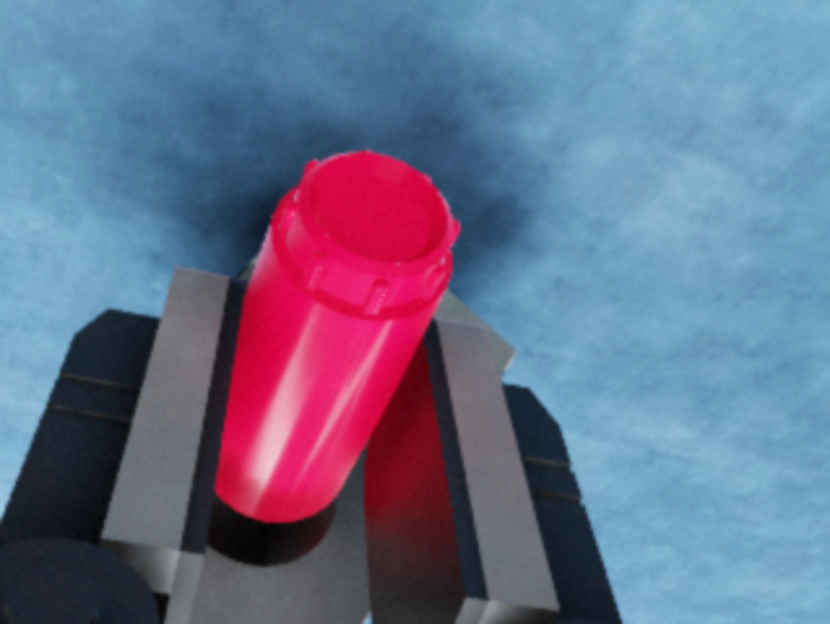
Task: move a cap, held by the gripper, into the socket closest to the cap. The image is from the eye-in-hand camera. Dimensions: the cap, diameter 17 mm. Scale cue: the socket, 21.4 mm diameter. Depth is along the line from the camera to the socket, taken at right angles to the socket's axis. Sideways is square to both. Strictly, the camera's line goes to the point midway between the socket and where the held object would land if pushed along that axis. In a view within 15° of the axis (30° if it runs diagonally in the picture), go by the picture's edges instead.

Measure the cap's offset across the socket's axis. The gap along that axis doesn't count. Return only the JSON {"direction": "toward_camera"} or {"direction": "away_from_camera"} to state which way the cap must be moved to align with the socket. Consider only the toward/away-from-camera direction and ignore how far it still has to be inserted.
{"direction": "toward_camera"}

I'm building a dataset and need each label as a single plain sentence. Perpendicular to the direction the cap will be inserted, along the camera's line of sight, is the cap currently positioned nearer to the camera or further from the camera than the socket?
It is positioned further from the camera.

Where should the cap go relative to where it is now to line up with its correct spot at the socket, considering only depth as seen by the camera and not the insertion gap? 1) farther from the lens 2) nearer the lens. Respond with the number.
2

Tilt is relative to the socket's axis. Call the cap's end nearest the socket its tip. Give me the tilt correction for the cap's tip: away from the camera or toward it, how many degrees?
Toward the camera, 8°

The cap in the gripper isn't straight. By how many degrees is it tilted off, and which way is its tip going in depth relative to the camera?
8°, tip away from the camera

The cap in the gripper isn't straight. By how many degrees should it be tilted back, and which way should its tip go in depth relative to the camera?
8°, tip toward the camera

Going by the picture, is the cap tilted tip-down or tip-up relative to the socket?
tip-down
